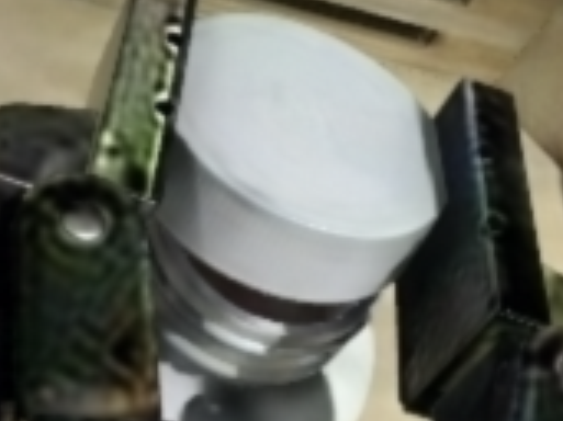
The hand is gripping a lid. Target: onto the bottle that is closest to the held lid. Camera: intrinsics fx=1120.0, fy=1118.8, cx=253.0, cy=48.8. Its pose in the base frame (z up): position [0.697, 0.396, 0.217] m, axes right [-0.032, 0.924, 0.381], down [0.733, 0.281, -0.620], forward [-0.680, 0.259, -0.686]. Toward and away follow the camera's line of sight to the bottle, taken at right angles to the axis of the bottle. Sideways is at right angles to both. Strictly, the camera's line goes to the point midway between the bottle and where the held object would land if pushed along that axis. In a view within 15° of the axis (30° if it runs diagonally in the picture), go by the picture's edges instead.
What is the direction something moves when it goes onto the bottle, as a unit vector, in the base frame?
[0.00, 0.00, -1.00]
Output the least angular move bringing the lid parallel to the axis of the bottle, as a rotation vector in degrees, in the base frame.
[0, 12, 0]
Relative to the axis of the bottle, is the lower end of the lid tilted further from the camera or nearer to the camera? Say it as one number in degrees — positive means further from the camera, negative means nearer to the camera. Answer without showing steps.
-10.2
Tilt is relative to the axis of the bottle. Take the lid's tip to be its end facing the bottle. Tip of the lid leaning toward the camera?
Yes
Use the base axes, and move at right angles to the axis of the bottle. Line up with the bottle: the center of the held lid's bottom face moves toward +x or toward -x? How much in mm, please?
3 mm -x
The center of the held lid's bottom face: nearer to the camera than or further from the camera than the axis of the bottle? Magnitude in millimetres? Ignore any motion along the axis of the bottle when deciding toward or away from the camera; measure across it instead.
5 mm nearer
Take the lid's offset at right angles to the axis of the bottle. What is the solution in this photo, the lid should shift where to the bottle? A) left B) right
B
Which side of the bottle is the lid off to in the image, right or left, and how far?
Left, 4 mm
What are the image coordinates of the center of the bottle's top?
[277, 217]
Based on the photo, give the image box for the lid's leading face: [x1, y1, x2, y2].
[123, 74, 412, 304]
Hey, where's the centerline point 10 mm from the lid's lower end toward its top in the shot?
[303, 122]
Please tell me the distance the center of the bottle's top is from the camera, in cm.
15.5 cm
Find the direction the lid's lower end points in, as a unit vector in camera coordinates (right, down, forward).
[-0.38, 0.76, 0.54]
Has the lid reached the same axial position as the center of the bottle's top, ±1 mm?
no
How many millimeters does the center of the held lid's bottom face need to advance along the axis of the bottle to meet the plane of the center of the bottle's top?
11 mm
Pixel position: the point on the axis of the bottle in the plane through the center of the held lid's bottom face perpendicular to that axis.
[310, 173]
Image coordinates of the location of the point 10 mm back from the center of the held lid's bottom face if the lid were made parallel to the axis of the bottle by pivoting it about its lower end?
[304, 134]
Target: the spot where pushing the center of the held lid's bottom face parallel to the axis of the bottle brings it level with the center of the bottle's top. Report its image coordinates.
[239, 223]
